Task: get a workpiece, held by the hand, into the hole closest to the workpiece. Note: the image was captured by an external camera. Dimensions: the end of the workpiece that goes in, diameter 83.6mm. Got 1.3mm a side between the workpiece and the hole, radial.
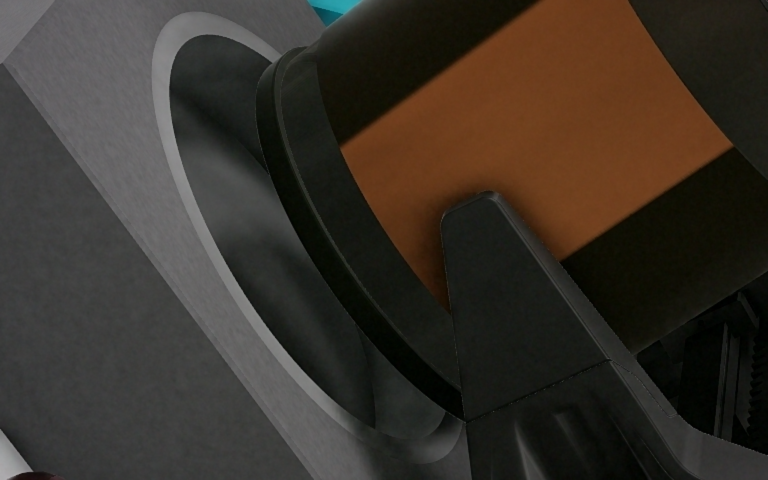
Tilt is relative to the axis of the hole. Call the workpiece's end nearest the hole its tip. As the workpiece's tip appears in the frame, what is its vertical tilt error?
Tip tilted down
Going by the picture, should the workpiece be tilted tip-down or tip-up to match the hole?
tip-up
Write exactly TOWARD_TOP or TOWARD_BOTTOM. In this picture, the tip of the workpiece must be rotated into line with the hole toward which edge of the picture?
TOWARD_TOP
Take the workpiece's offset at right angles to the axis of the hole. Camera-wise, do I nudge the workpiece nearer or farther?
nearer
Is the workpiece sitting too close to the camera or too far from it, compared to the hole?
Too far
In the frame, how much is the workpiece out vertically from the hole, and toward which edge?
10.1 mm, toward the bottom edge
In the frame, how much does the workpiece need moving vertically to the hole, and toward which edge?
10.1 mm, toward the top edge
